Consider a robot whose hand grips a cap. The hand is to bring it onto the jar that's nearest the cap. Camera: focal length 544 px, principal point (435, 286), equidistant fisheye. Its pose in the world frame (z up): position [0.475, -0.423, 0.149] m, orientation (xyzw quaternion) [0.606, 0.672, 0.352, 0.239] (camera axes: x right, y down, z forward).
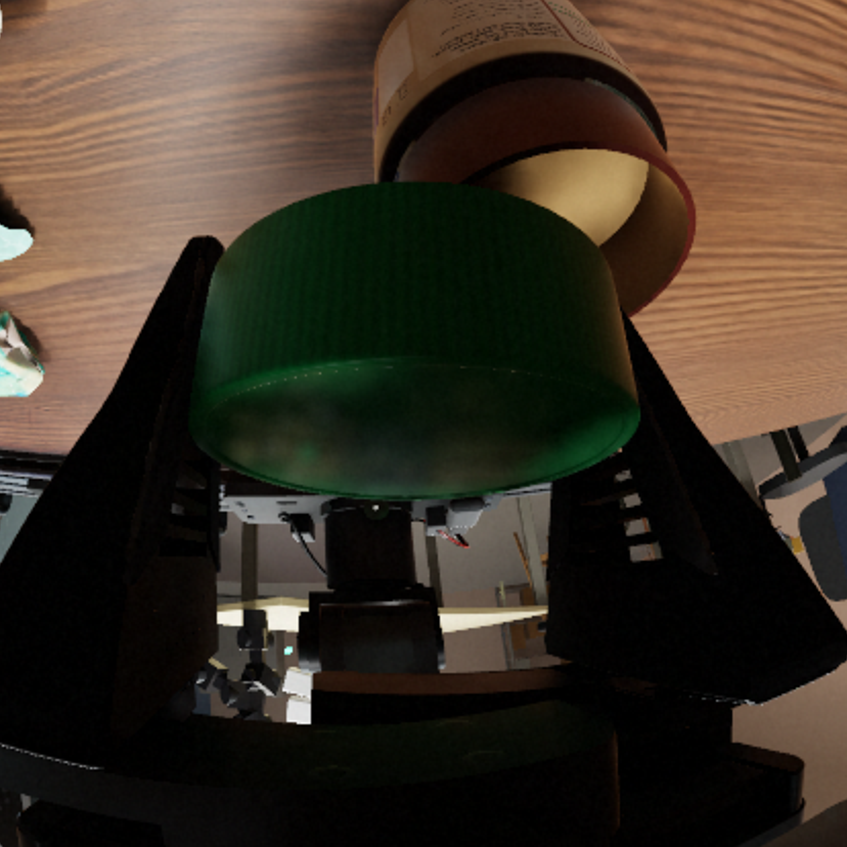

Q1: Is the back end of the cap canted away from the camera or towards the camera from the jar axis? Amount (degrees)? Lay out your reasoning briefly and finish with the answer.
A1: If it were straight, the cap would be seen about 54° from end-on
It's seen about 60° from end-on
Its back end leans 60 - 54 = 6° away from the camera, so its leading end points towards the camera
=> away, 6 degrees
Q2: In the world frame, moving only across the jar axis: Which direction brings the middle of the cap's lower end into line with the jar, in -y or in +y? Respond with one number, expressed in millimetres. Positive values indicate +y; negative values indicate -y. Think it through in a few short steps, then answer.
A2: Move right ≈ 27.4 mm, along [-0.35, 0.94, 0.00]
Move away from the camera ≈ 8.3 mm, along [0.94, 0.35, 0.00]
y: 27.4 × 0.94 + 8.3 × 0.35 = 28.7 mm
=> 28.7
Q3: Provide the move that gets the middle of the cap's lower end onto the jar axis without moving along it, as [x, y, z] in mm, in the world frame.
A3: [-2.0, 28.6, 0.0]
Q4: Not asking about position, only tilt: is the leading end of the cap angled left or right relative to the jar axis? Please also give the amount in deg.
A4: right, 5 degrees
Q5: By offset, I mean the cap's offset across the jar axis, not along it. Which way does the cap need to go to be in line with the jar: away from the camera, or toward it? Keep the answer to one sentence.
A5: It needs to go away from the camera.
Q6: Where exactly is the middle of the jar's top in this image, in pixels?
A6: (555, 267)
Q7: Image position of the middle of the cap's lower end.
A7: (412, 324)
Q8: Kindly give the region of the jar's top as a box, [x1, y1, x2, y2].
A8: [403, 140, 695, 351]
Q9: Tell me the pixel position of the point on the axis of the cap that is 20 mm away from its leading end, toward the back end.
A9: (414, 438)
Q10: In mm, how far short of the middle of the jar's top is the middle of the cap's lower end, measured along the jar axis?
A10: 12.3 mm
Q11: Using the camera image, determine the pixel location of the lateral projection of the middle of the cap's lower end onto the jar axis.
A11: (572, 317)
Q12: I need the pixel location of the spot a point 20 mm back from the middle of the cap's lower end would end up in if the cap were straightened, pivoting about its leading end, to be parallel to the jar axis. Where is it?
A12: (423, 432)
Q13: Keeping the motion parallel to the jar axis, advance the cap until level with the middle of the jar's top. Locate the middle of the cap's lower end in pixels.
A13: (406, 270)
